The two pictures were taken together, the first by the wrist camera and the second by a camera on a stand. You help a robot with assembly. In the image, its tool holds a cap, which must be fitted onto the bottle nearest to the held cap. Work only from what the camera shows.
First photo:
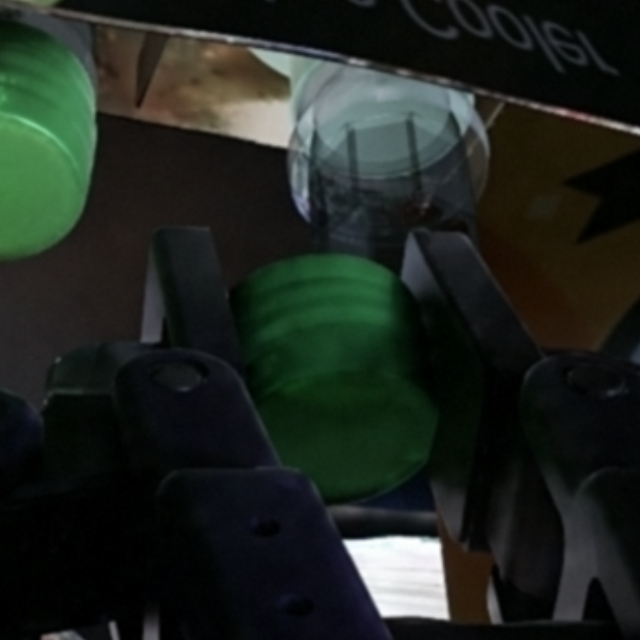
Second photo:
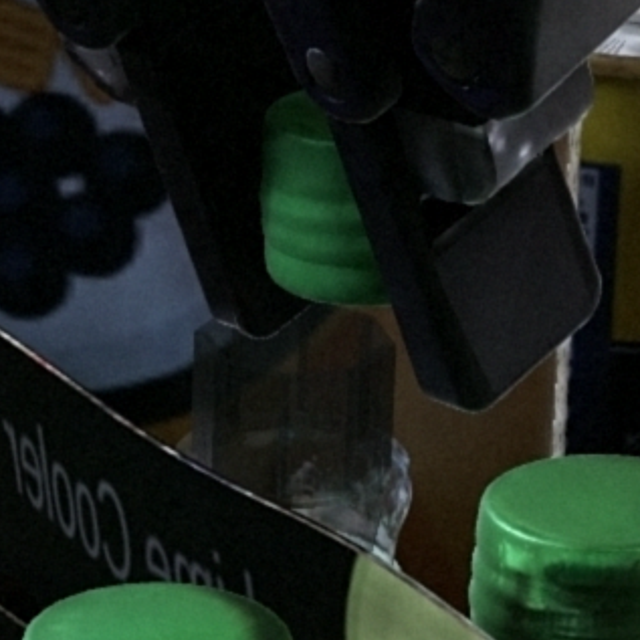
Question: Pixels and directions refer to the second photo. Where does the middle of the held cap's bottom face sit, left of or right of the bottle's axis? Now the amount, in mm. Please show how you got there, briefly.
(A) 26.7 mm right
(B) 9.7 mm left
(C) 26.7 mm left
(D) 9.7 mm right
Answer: Leading end at [390, 268], bottle at [294, 337]
Gap along the axis ≈ 10.2 mm
Pushed straight on, it lands at [387, 359]
Its miss has a component of 93.2 px right
Scale that way ≈ 9.59 px/mm
Offset = 93.2 / 9.59 = 9.7 mm
Answer: D

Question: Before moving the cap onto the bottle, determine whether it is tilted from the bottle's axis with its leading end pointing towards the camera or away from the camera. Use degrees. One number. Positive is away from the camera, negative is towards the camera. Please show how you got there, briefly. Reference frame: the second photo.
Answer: If it were straight, the cap would be seen about 68° from end-on
It's seen about 71° from end-on
Its back end leans 71 - 68 = 3° away from the camera, so its leading end points towards the camera
Answer: -3

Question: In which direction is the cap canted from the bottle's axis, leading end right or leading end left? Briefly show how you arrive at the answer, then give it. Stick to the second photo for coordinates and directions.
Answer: Leading end at [390, 268]
10 mm back along its center line: [386, 176]
If it were straight, that would be at [393, 178]
The difference has a component of 6.7 px left
At about 9.76 px/mm, that's 6.7 / 9.76 = 0.7 mm
Its back end leans asin(0.7 / 10) = 4° that way, so its leading end points right
Answer: right

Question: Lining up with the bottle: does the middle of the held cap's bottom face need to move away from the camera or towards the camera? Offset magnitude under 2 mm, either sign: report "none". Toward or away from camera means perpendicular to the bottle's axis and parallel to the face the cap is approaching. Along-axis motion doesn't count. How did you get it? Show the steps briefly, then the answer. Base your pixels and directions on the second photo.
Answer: The second photo: leading end at [390, 268], bottle at [294, 337]
The first photo: leading end at [311, 327], bottle at [397, 253]
Let g be the gap along the axis, d the offset away from the second photo's camera, and s the offset to the right in the second photo
s ≈ 9.7 mm
In the second photo it looks 7.3 mm out along the axis: 0.92 g + 0.4 d = 7.3
In the first photo it looks -10.9 mm across the axis (right is positive): 0.49 d - 0.87 s = -10.9
Solving: g = 10.1 mm, d = -5.0 mm
Answer: away
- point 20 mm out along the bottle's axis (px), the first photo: [411, 378]
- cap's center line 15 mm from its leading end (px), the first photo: [328, 426]
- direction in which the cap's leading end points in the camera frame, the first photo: [-0.03, -0.72, 0.70]
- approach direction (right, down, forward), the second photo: [-0.04, 0.92, 0.38]
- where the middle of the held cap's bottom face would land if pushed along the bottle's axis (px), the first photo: [308, 266]
